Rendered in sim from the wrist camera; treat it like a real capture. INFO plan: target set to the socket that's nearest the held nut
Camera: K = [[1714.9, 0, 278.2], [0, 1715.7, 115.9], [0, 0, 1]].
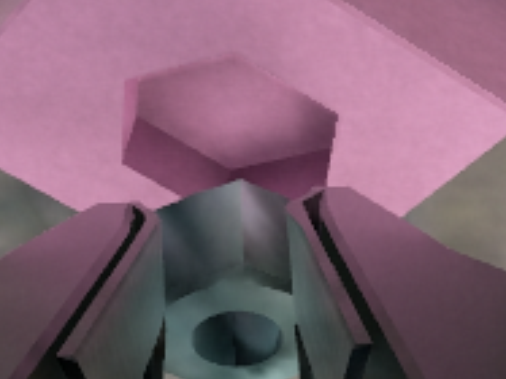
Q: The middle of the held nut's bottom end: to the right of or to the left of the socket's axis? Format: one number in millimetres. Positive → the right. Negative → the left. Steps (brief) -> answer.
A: Leading end at (234, 241), socket at (226, 139)
Gap along the axis ≈ 11.8 mm
Pushed straight in, it lands at (256, 146)
Its miss has a component of 30.9 px to the right
Scale that way ≈ 10.52 px/mm
Offset = 30.9 / 10.52 = 2.9 mm
So: 2.9

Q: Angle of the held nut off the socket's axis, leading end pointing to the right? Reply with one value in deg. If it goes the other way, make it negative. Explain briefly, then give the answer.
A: Leading end at (234, 241)
10 mm back along its center line: (236, 330)
If it were straight, that would be at (214, 329)
The difference has a component of 22.3 px to the right
At about 11.58 px/mm, that's 22.3 / 11.58 = 1.9 mm
Its rear end leans asin(1.9 / 10) = 11° that way, so its leading end points to the left
So: -11
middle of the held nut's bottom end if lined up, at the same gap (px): (202, 234)
